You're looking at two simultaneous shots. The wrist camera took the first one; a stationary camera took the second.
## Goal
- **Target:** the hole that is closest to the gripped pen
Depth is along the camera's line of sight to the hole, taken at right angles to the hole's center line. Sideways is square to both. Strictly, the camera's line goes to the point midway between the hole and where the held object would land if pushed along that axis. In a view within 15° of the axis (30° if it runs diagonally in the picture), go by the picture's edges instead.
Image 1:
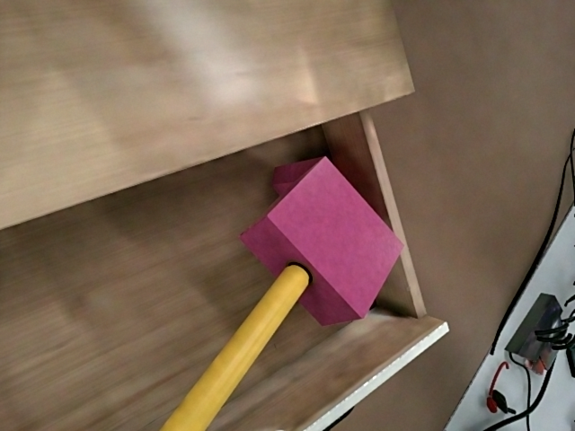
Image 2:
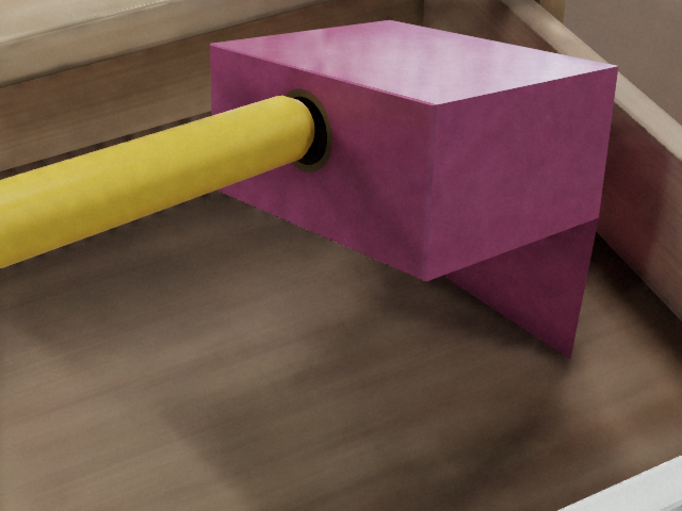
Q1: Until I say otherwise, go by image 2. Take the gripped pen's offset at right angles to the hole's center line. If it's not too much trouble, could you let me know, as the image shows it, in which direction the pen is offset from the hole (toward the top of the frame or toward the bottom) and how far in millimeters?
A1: Toward the top of the frame, 1.8 mm

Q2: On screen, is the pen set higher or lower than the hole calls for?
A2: higher

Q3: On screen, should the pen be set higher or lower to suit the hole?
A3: lower

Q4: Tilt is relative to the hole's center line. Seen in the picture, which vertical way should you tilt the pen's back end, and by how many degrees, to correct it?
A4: Up, 5°
